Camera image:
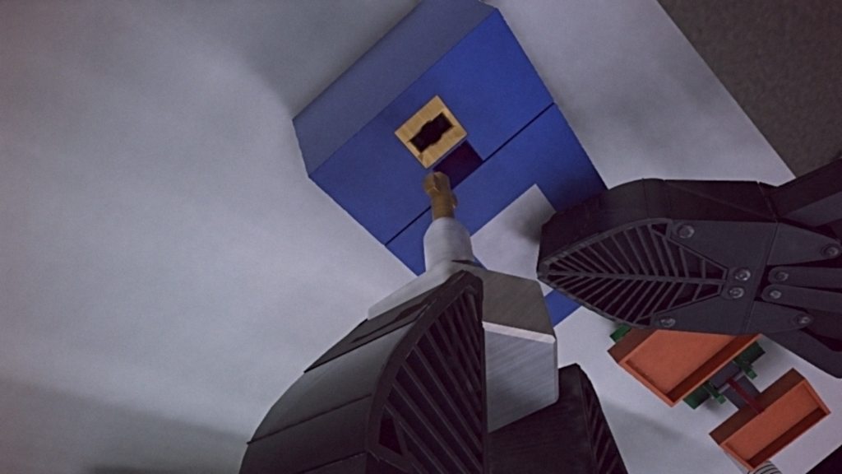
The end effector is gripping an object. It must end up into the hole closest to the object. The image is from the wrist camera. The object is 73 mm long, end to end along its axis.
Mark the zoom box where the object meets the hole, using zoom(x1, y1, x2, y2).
zoom(360, 50, 580, 270)
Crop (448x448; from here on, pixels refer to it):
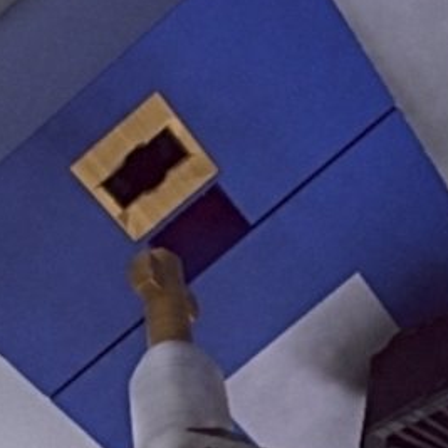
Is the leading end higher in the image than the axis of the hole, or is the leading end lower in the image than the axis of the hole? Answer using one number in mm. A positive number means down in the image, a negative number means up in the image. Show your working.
Leading end at [158, 255], hole at [146, 169]
Gap along the axis ≈ 18.0 mm
Pushed straight in, it lands at [123, 207]
Its miss has a component of 35.3 px down in the image
Scale that way ≈ 5.93 px/mm
Offset = 35.3 / 5.93 = 6.0 mm
=> 6.0
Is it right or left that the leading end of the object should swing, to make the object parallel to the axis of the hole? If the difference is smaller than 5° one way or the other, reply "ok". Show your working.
Leading end at [158, 255]
30 mm back along its center line: [177, 391]
If it were straight, that would be at [235, 358]
The difference has a component of 53.8 px left
At about 7.64 px/mm, that's 53.8 / 7.64 = 7.0 mm
Its tail end leans asin(7.0 / 30) = 13° that way, so its leading end points right
=> left
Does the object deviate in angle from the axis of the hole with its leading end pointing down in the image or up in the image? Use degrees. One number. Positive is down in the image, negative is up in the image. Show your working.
Leading end at [158, 255]
30 mm back along its center line: [177, 391]
If it were straight, that would be at [235, 358]
The difference has a component of 29.0 px down in the image
At about 6.79 px/mm, that's 29.0 / 6.79 = 4.3 mm
Its tail end leans asin(4.3 / 30) = 8° that way, so its leading end points up in the image
=> -8
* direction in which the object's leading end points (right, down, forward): [-0.05, -0.65, 0.76]
